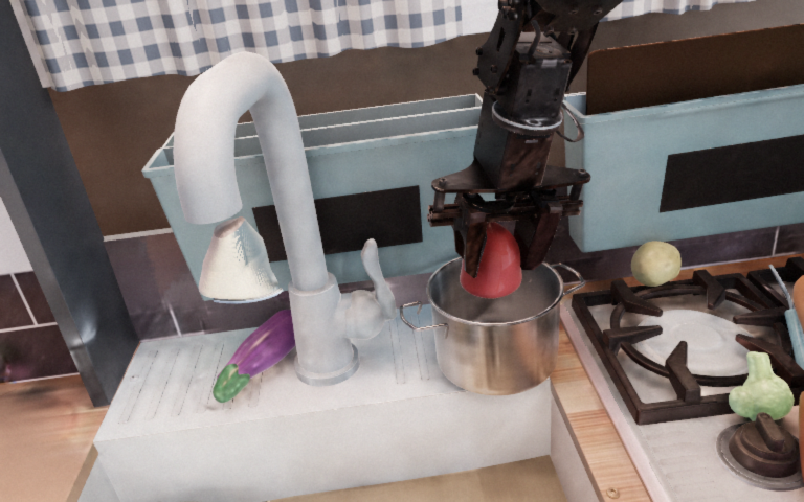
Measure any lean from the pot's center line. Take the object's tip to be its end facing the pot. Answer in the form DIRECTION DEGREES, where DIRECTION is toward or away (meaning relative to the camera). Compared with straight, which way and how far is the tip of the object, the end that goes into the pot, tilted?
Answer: toward 4

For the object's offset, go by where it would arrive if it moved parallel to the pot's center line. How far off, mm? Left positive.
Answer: 1.4 mm

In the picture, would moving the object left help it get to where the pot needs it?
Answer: No

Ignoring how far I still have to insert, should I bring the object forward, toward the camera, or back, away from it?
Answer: I should bring it back.

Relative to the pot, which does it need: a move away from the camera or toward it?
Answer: away

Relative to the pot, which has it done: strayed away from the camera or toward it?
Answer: toward
